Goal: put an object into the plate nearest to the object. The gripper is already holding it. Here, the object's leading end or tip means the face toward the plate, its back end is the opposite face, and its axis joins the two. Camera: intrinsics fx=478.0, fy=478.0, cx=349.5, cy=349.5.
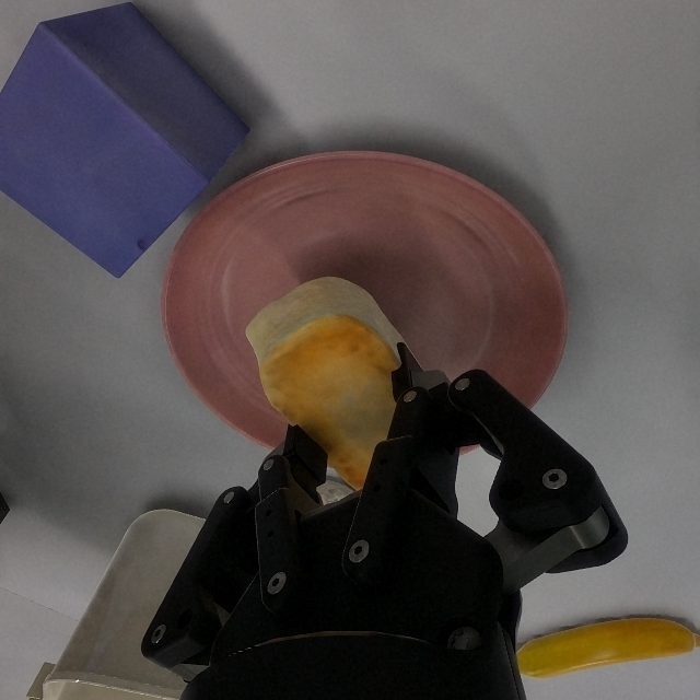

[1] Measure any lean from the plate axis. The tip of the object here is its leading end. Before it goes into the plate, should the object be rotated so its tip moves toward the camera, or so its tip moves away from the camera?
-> It should be rotated so its tip moves toward the camera.

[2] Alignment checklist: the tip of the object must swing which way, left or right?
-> right

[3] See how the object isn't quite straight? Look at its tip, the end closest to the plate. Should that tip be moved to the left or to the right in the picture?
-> Right
